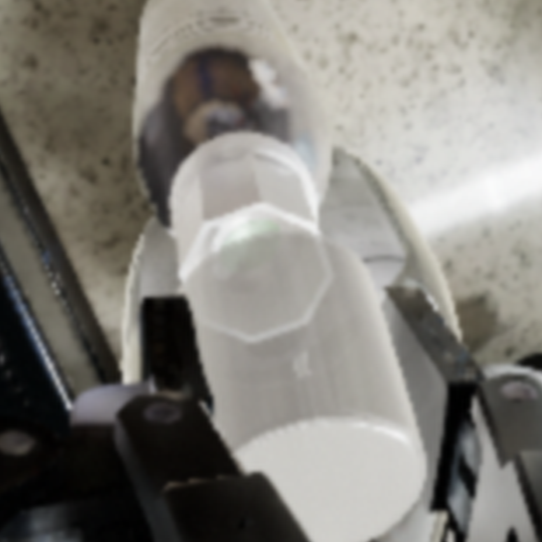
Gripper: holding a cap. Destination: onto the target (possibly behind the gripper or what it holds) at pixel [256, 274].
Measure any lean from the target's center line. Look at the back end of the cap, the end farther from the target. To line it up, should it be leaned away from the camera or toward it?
Toward it

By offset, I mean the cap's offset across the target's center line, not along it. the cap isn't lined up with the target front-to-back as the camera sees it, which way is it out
forward, toward the camera

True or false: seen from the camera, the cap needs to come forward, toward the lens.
False

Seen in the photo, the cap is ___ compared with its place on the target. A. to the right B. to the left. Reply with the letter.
A
